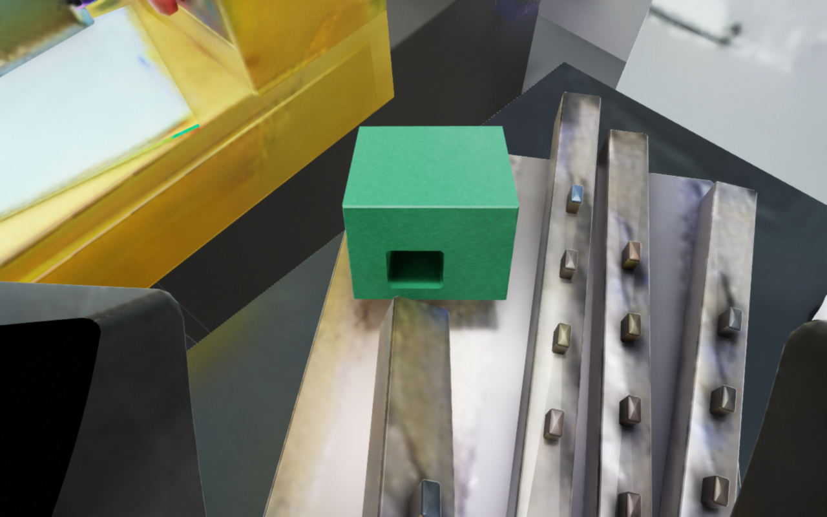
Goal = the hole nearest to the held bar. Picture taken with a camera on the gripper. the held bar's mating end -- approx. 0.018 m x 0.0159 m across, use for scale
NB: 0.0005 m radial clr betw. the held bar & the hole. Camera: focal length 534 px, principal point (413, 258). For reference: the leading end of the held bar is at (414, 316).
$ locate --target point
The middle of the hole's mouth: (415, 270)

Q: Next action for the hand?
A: Twist the held bar 20° anticlockwise, as seen from its rear end. Shift the held bar 4.4 mm nearer to the camera. Then guide it straight in.
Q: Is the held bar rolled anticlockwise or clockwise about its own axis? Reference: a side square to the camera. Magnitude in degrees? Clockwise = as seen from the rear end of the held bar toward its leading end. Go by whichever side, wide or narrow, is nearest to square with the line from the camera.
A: Clockwise, 18°
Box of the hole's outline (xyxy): [385, 250, 444, 288]
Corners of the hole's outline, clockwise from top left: (385, 250), (444, 250), (443, 288), (387, 288)
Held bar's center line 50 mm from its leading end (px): (409, 468)
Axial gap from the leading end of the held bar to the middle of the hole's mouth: 17.0 mm
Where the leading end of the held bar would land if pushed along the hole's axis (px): (415, 279)
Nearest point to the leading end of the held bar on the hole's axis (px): (413, 306)
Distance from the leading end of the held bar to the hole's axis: 4.4 mm
